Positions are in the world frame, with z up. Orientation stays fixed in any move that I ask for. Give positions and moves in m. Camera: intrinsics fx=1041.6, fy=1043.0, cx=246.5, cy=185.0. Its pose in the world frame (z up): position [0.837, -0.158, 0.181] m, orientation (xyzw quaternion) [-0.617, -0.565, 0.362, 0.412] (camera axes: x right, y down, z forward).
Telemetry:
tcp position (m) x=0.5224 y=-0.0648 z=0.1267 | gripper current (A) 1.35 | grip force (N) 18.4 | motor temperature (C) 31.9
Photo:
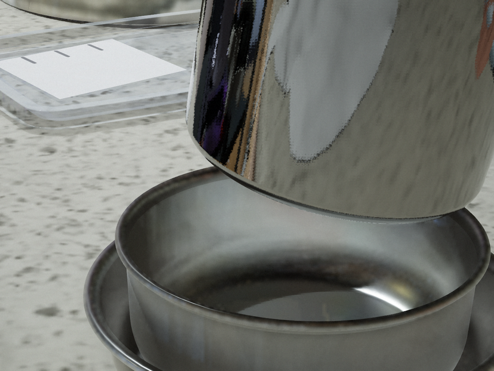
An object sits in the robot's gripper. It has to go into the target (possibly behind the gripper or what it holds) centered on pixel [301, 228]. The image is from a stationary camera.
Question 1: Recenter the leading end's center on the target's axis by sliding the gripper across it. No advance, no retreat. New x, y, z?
x=0.5282 y=-0.0740 z=0.1267

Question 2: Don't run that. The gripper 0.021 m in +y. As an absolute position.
x=0.5224 y=-0.0438 z=0.1267

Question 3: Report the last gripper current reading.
1.35 A
